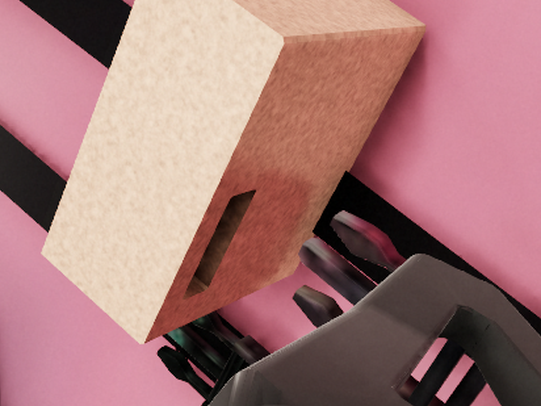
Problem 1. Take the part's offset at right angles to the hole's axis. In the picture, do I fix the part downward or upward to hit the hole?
Fix it downward in the picture.
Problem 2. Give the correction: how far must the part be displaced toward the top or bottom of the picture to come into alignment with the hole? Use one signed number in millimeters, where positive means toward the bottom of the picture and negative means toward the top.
+9.4 mm
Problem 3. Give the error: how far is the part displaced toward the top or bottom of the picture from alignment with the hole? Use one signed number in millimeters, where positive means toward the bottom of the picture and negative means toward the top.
-9.4 mm
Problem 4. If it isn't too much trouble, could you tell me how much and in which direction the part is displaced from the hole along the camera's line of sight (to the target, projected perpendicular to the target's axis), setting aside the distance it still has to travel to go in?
16.0 mm toward the camera
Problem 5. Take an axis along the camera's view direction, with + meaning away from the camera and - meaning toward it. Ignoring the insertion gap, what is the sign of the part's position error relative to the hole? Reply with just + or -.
-
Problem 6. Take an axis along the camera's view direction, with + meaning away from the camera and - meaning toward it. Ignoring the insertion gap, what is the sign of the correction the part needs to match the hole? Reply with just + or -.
+
